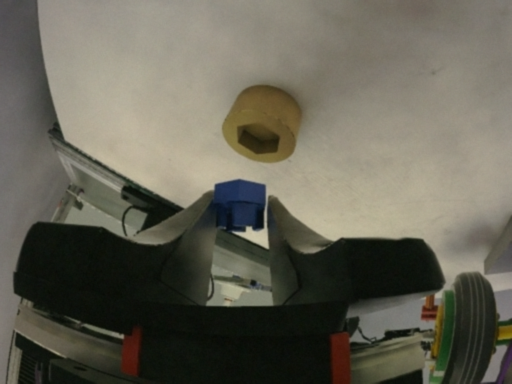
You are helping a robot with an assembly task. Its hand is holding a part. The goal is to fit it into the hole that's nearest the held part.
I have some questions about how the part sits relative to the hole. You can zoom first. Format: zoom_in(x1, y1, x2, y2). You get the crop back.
zoom_in(130, 90, 330, 290)
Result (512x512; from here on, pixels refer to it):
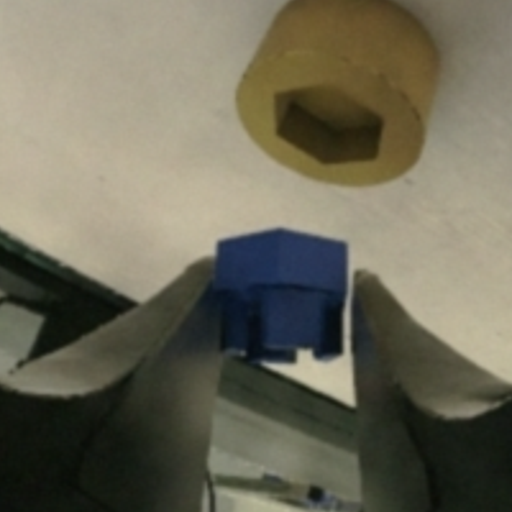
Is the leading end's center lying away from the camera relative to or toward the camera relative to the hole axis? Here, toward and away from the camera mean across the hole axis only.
Toward
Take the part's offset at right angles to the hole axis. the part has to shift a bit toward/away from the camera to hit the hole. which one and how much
away, 2.4 mm
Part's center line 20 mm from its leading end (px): [281, 338]
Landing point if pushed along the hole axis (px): [331, 122]
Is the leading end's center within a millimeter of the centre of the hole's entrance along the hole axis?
No
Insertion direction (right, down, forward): [0.27, -0.84, 0.46]
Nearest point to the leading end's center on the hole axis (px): [279, 256]
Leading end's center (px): [283, 252]
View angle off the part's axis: 71°
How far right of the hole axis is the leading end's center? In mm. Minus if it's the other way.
0.7
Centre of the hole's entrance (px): [327, 127]
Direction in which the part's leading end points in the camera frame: [0.01, -0.95, 0.31]
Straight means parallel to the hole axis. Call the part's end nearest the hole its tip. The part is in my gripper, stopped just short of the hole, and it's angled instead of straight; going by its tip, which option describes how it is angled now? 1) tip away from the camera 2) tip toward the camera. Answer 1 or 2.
2
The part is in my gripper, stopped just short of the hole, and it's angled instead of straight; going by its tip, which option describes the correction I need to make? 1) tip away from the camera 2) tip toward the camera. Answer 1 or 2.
1
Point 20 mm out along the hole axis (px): [305, 184]
